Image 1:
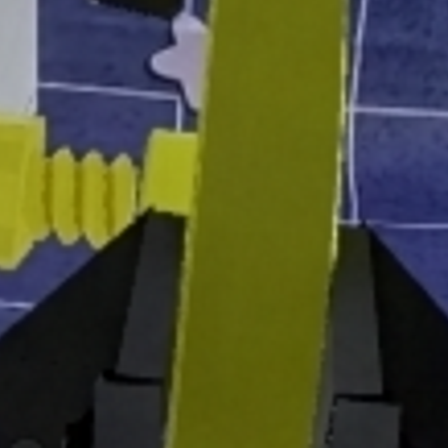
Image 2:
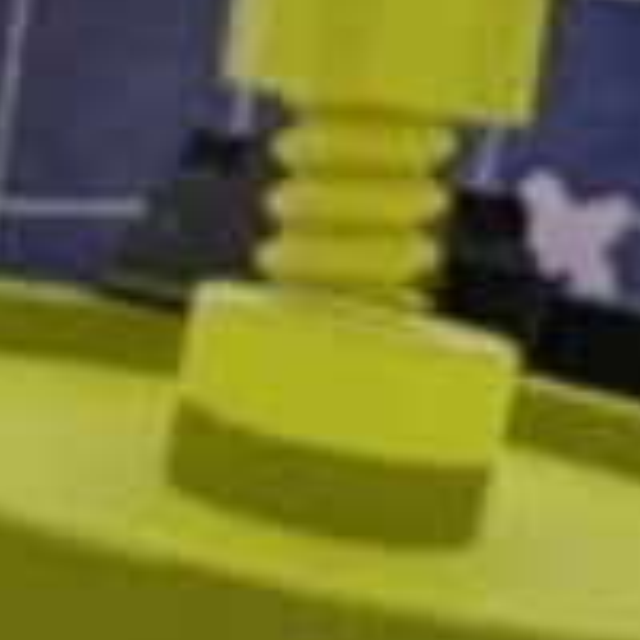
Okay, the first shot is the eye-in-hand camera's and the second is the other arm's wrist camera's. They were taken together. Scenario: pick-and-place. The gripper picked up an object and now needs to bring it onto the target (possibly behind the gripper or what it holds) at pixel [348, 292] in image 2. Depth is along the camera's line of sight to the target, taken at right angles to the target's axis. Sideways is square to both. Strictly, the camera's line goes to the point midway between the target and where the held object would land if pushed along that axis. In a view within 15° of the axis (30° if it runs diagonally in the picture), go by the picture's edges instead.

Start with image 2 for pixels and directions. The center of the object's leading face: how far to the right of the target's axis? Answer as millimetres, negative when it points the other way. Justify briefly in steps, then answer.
Leading end at (358, 316), target at (348, 292)
Gap along the axis ≈ 2.8 mm
Pushed straight on, it lands at (362, 294)
Its miss has a component of 14.1 px to the right
Scale that way ≈ 7.98 px/mm
Offset = 14.1 / 7.98 = 1.8 mm
Answer: 1.8
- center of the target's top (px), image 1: (131, 209)
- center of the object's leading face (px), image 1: (143, 218)
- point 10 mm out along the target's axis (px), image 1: (175, 214)
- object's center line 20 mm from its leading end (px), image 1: (231, 226)
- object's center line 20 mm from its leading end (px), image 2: (326, 473)
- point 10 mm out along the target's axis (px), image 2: (335, 371)
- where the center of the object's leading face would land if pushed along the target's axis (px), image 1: (131, 217)
